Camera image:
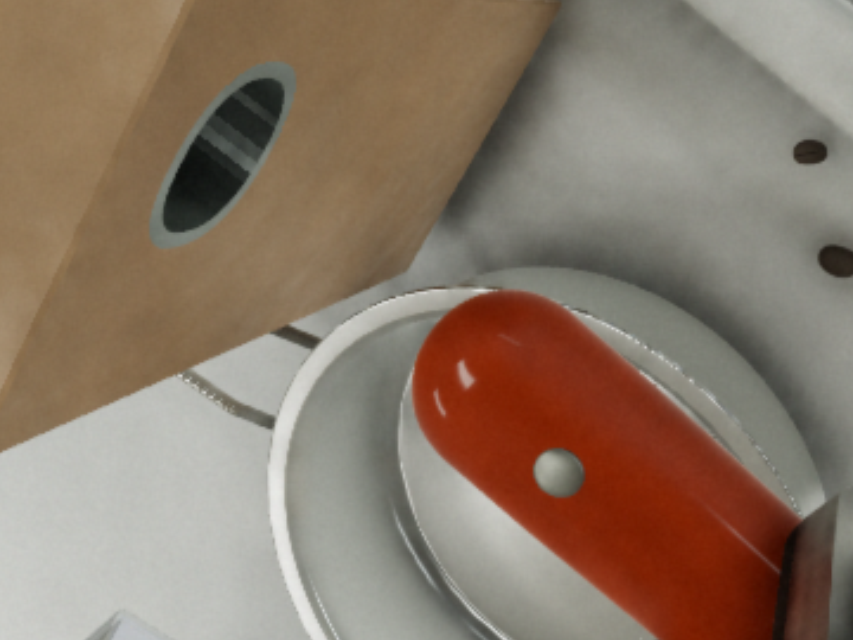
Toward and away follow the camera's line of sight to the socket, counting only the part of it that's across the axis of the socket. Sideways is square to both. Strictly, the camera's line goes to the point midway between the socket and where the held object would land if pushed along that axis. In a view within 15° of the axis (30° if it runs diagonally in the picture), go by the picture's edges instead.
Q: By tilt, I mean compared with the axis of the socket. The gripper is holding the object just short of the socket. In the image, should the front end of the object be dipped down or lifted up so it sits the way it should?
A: down
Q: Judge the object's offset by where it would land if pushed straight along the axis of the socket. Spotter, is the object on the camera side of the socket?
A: Yes
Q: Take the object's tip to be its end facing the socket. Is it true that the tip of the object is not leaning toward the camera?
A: No
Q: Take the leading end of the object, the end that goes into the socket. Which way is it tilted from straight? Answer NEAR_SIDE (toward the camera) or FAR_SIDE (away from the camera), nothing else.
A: NEAR_SIDE
